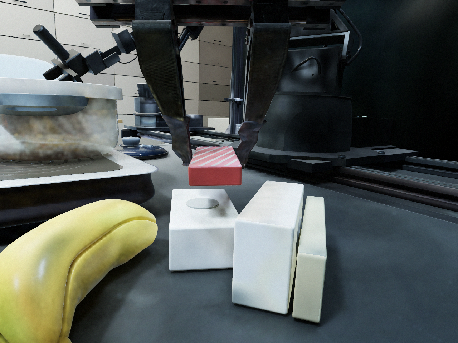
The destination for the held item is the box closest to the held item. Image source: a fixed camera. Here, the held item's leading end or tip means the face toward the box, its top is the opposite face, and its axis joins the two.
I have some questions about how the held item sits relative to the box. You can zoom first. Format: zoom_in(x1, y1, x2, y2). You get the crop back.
zoom_in(170, 140, 270, 240)
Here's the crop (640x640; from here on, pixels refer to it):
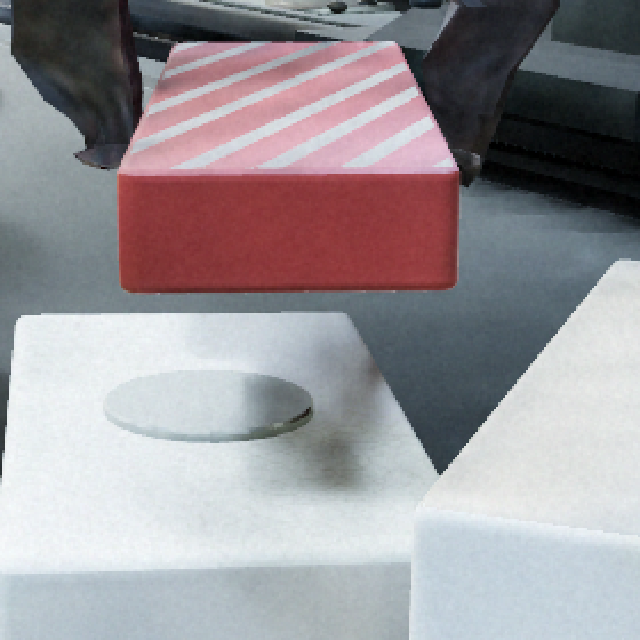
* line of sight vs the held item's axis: 78.5 deg
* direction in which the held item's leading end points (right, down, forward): [0.00, 0.98, 0.20]
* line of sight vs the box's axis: 72.6 deg
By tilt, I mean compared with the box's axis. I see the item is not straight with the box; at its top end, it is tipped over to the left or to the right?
It is tipped to the left.
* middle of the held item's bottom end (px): [288, 191]
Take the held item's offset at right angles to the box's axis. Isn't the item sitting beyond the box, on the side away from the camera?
Yes
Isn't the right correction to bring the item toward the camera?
Yes
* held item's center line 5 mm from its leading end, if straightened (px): [289, 138]
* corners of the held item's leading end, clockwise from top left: [174, 125], [398, 124], [460, 293], [117, 296]
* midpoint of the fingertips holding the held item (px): [288, 181]
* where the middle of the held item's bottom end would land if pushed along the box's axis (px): [283, 376]
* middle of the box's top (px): [211, 398]
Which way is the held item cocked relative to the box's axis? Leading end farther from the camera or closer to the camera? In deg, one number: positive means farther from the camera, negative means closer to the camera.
0.3
